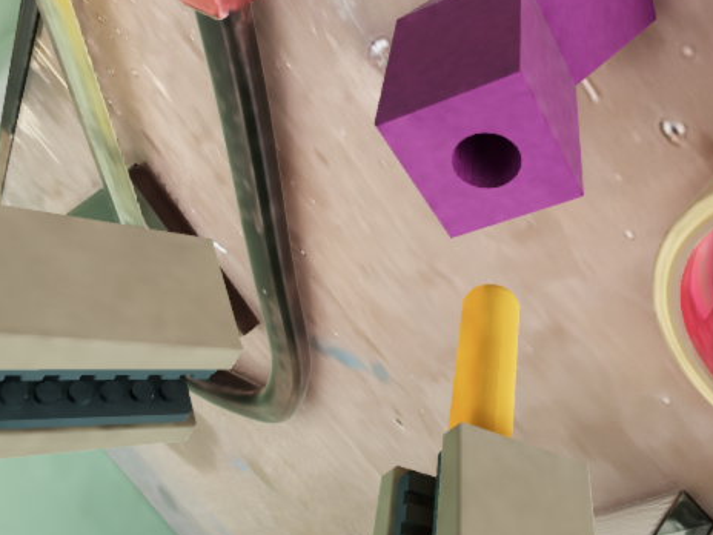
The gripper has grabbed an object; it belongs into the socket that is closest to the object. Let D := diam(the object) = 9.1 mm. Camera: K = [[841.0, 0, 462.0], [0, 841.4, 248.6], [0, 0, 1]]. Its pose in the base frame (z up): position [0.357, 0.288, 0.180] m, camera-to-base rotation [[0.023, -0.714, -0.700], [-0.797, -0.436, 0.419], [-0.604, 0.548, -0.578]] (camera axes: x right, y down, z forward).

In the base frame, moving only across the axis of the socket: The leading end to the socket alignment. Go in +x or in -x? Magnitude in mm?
+x, 3 mm

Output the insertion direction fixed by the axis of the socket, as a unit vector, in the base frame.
[0.00, 0.56, -0.83]

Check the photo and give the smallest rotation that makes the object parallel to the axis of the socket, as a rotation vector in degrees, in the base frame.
[2, 4, 3]

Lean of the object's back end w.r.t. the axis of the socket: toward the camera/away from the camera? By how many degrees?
Away, 5°

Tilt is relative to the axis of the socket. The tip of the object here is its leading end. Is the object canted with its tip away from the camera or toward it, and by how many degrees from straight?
Tip toward the camera, 5°

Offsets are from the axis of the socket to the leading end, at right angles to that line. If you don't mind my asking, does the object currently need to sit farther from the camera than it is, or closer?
closer

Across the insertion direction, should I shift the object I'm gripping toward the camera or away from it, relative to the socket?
I should shift it toward the camera.

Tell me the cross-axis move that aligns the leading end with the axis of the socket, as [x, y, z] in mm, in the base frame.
[3.0, 1.7, 1.1]

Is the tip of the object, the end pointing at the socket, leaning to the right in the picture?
Yes

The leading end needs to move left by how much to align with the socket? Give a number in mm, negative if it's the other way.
2

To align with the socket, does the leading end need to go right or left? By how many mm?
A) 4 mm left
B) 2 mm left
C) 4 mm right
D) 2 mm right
B

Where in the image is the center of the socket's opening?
(486, 161)

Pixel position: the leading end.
(491, 292)

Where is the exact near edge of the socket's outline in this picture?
(487, 132)

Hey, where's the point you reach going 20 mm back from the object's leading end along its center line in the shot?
(482, 401)

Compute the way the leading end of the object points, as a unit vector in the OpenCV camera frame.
[0.09, -0.76, 0.65]

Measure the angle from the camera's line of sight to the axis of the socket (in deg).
38°

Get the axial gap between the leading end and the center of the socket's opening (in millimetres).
30 mm

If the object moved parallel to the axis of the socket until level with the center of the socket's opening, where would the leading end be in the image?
(496, 174)

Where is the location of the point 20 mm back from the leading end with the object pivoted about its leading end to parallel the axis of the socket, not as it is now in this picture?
(487, 395)
